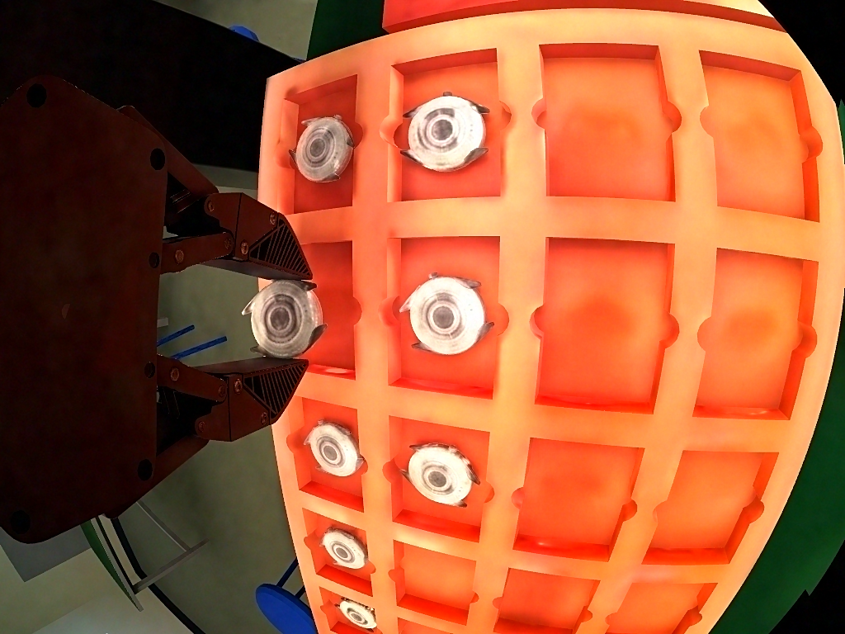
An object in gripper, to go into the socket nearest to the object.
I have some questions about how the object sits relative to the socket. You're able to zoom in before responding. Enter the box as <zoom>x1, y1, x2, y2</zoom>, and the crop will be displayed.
<zoom>150, 210, 450, 510</zoom>
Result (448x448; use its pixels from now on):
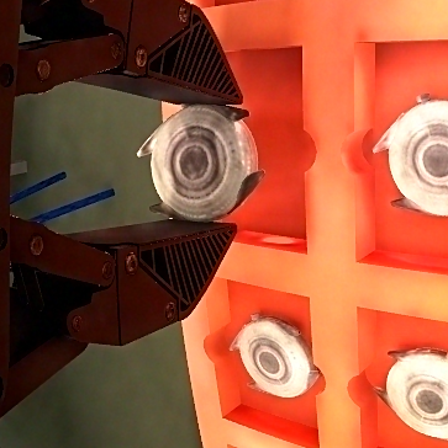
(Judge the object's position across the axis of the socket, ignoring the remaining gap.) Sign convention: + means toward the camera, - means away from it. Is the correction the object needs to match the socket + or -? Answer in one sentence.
The correction is -.
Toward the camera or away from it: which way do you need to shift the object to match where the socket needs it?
Away
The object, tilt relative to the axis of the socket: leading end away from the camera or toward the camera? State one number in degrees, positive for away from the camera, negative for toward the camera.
17
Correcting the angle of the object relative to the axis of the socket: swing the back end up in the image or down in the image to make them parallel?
down
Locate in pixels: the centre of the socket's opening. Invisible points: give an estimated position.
(244, 149)
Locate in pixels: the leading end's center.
(208, 163)
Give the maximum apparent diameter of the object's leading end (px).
115 px
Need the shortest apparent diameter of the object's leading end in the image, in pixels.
98 px
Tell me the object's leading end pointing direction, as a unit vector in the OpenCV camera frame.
[0.17, 0.03, 0.99]
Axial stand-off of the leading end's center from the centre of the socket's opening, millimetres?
27.9 mm
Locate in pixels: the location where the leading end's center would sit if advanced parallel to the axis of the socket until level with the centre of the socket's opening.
(256, 151)
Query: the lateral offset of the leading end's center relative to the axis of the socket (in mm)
6.0 mm
